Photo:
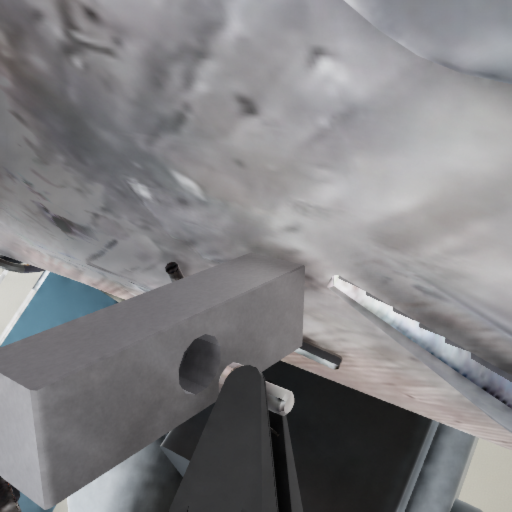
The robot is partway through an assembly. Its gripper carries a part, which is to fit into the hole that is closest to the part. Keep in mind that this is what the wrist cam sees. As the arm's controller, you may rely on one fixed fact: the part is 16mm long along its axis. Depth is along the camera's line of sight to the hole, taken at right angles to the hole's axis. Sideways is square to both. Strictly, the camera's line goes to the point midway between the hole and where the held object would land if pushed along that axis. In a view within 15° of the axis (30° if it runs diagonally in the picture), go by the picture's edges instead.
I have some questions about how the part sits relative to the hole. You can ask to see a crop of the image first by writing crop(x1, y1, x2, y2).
crop(160, 290, 330, 460)
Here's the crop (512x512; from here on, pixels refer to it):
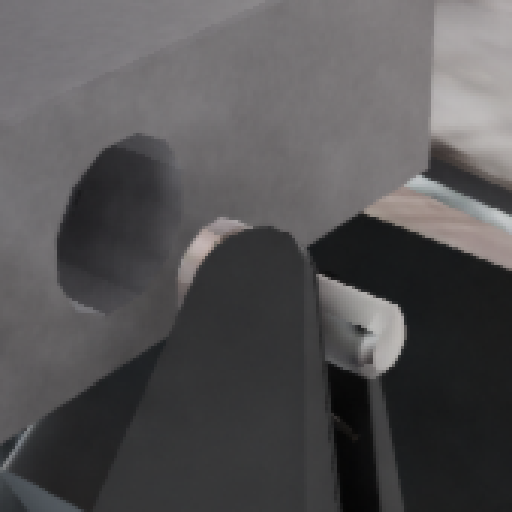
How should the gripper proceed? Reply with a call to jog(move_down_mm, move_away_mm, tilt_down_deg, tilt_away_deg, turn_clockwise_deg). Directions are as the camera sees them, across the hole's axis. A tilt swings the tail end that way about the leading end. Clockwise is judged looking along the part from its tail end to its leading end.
jog(-0.6, -1.7, 0, -1, 0)
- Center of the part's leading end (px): (196, 264)
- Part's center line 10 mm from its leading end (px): (314, 313)
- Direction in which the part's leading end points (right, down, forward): [-0.80, -0.20, 0.57]
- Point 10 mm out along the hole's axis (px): (233, 269)
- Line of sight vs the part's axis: 56.5°
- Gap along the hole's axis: 5.9 mm
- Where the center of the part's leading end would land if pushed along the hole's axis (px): (132, 237)
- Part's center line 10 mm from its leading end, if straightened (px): (313, 312)
